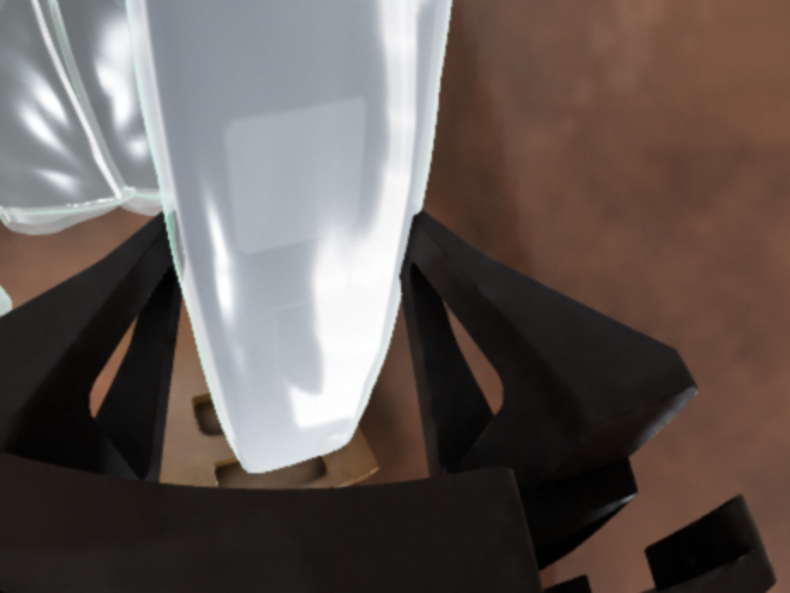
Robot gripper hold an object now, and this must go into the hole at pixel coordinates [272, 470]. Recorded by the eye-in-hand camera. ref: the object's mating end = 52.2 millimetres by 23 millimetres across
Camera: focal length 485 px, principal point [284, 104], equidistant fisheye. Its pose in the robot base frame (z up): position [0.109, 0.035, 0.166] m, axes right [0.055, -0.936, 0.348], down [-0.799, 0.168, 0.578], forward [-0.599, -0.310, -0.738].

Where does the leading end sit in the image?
[293, 442]
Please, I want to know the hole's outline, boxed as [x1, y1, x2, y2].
[212, 433, 330, 503]
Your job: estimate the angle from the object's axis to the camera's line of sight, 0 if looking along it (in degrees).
21°
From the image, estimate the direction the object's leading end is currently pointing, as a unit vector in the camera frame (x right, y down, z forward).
[0.02, 0.87, 0.49]
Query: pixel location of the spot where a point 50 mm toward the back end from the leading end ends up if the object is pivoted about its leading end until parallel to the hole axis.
[303, 412]
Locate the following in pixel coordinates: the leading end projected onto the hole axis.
[273, 465]
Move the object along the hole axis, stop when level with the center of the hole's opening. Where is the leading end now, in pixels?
[291, 448]
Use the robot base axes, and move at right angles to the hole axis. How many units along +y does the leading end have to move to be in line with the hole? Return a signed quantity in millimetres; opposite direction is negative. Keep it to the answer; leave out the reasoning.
12.1
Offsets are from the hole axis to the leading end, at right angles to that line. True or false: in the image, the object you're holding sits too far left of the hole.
False
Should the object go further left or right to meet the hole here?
left
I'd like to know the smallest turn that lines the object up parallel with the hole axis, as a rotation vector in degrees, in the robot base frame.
[0, -9, -1]
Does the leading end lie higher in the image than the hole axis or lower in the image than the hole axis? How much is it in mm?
Higher, 11.5 mm
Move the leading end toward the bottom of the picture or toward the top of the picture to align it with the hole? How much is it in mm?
Down, 11.5 mm
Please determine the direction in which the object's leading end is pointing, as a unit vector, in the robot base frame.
[-0.99, -0.02, 0.15]
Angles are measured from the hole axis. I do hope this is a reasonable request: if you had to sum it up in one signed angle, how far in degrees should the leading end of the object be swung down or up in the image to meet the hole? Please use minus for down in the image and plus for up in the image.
+8°
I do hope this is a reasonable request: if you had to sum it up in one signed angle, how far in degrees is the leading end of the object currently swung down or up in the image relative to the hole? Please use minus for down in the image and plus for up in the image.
-8°
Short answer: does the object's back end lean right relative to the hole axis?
No
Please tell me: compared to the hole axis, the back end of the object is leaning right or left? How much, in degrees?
Left, 4°
